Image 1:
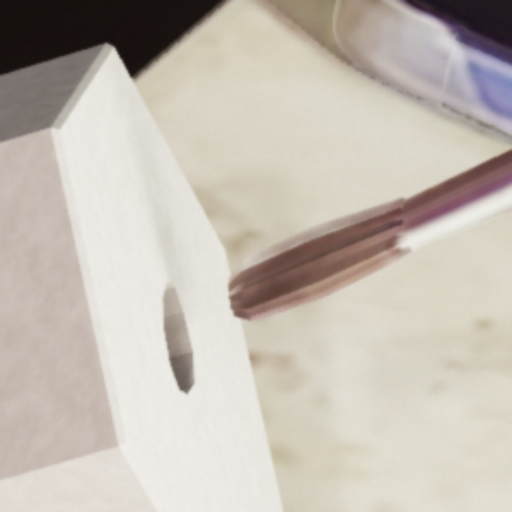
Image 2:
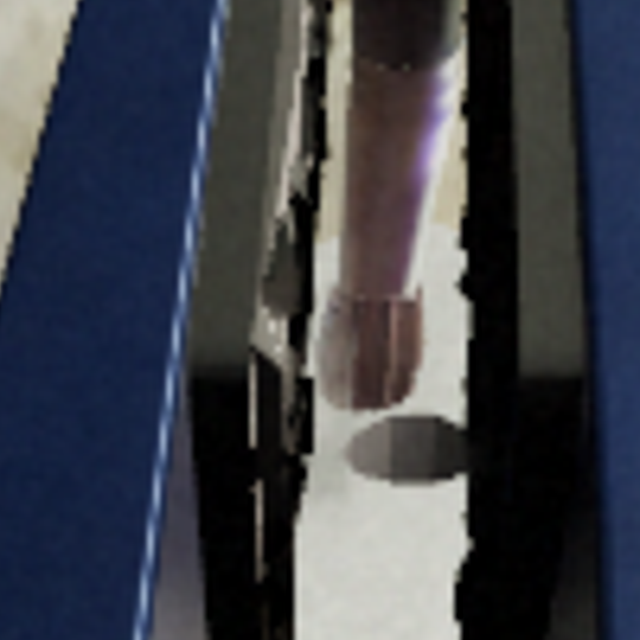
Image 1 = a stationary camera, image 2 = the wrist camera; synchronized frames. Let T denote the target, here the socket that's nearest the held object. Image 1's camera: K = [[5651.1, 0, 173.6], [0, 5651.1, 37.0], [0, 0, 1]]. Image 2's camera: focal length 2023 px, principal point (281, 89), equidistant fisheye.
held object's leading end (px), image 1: (232, 297)
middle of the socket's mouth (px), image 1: (178, 340)
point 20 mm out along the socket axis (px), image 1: (400, 275)
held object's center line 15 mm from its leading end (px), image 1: (387, 231)
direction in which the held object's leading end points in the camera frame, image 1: [-0.87, 0.38, 0.32]
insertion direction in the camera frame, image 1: [-0.93, 0.28, 0.23]
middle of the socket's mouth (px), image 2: (415, 448)
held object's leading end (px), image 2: (365, 404)
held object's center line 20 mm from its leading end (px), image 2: (371, 259)
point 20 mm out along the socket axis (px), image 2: (424, 279)
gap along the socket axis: 4.8 mm
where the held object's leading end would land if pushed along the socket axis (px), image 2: (364, 441)
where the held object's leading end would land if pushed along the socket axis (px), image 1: (180, 312)

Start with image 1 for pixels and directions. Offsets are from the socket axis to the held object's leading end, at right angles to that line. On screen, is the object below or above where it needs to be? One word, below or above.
above

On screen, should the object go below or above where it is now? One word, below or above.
below

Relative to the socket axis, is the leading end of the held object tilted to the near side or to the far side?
far side

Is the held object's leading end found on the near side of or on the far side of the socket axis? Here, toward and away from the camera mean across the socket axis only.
far side

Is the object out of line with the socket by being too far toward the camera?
No

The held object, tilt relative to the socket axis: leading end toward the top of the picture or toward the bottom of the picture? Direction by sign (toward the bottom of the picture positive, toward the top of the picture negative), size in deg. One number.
6.2

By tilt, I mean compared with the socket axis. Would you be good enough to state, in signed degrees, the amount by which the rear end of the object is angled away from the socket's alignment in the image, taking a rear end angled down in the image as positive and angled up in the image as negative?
-6.2°

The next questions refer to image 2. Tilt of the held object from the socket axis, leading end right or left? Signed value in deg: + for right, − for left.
-0.7
